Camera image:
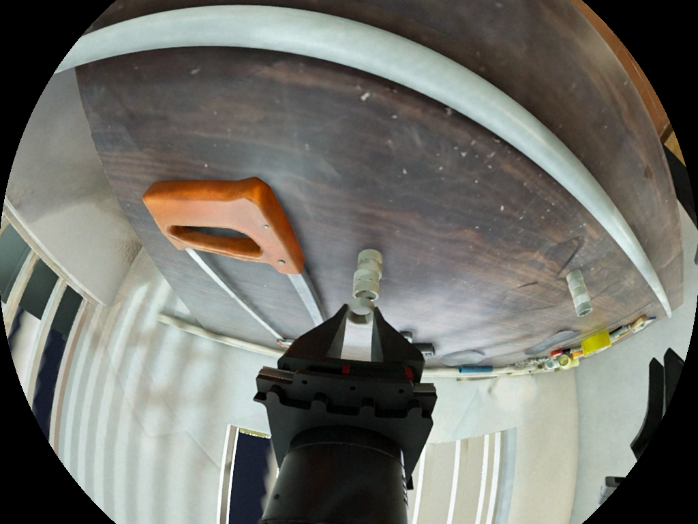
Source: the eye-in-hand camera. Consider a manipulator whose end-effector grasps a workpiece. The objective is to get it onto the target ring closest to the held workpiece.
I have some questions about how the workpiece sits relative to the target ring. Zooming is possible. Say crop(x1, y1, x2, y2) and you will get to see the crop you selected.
crop(320, 260, 420, 360)
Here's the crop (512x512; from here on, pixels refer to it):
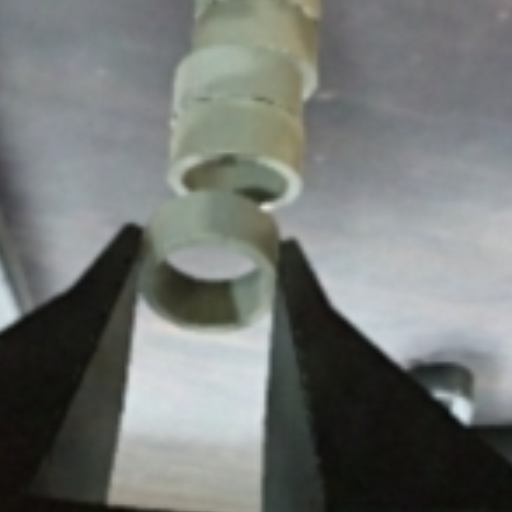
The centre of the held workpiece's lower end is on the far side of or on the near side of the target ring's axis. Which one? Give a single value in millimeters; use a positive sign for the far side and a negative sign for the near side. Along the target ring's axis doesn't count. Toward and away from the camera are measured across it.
0
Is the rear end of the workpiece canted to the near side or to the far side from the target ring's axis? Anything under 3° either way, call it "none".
near side
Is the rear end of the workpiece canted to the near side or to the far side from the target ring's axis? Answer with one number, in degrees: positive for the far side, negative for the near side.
-22
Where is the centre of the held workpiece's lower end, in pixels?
[213, 240]
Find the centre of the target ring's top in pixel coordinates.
[235, 184]
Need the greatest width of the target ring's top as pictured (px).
133 px
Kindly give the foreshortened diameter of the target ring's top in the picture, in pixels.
60 px
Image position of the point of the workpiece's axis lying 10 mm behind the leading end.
[208, 285]
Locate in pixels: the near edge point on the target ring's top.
[237, 151]
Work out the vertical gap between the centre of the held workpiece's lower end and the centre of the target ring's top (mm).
10 mm
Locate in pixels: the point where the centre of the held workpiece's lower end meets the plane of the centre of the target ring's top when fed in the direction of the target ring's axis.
[217, 183]
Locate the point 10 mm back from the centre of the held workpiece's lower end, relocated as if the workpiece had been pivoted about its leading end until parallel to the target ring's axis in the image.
[208, 300]
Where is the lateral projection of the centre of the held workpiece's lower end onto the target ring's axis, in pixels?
[231, 240]
